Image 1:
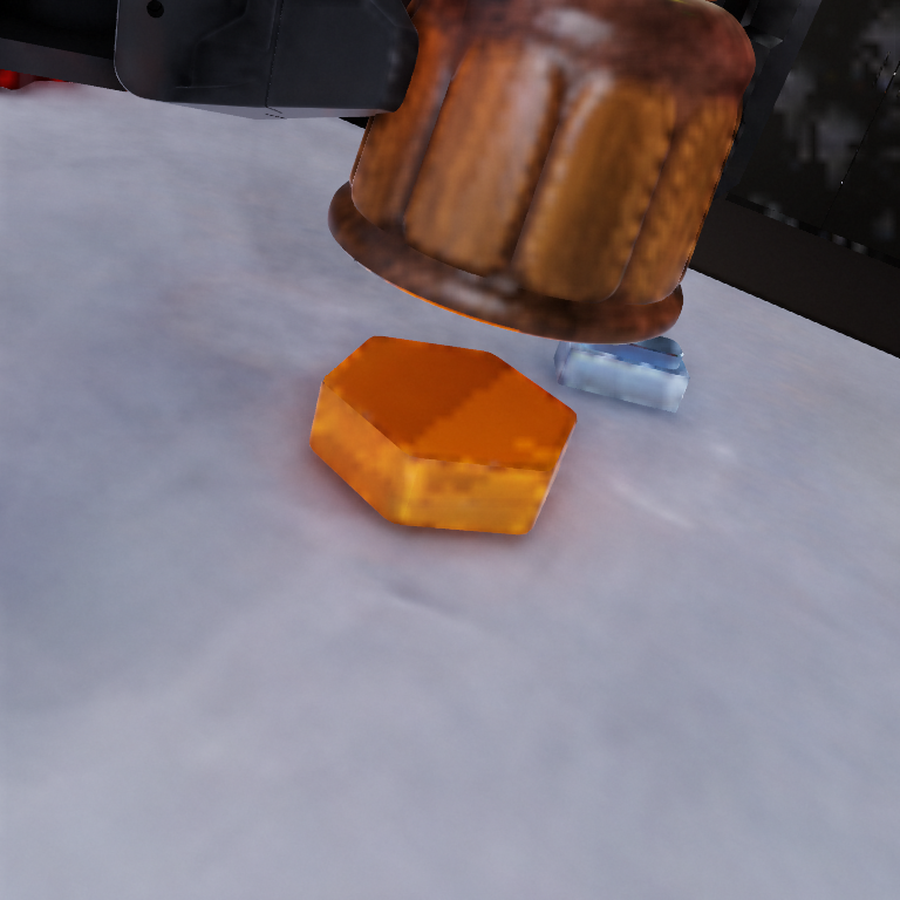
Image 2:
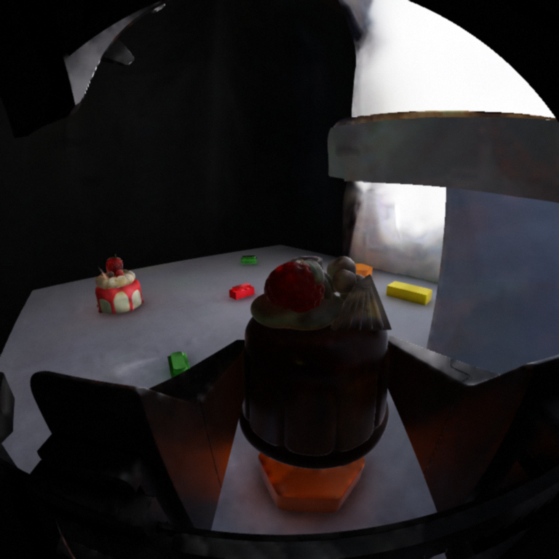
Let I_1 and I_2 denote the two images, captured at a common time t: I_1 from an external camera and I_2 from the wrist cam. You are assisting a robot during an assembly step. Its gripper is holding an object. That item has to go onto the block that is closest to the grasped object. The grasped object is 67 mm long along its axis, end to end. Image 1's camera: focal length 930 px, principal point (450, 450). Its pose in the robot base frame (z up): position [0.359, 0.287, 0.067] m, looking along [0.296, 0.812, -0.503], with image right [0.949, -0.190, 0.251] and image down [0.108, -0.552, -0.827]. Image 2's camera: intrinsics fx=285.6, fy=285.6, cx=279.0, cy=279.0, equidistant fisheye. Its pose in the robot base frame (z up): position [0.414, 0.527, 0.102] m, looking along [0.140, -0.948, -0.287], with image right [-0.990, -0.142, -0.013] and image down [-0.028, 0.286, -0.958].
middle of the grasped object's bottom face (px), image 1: (504, 263)
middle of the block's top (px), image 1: (455, 396)
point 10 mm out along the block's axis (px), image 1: (469, 351)
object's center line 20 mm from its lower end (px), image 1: (540, 150)
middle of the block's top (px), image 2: (311, 459)
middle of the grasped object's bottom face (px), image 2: (315, 412)
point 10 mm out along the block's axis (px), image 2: (313, 446)
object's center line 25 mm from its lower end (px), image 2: (317, 365)
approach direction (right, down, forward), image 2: [0.01, 0.96, 0.29]
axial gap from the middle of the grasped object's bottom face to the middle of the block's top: 29.3 mm
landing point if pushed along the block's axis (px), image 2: (311, 453)
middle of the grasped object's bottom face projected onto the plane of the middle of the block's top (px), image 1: (461, 406)
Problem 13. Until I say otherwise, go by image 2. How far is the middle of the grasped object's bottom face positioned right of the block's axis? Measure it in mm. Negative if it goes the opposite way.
-0.5
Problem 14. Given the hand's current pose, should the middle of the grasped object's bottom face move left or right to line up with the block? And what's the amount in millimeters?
0.5 mm right
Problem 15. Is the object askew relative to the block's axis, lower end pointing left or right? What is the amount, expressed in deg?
1 degree right
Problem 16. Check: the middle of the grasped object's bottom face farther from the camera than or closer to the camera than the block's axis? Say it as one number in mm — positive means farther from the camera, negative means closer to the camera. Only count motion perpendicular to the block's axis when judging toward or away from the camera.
3.5
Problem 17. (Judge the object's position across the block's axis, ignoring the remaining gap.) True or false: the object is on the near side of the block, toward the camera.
False
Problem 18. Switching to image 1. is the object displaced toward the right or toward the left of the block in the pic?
toward the right
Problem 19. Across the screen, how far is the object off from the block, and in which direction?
1.6 mm to the right
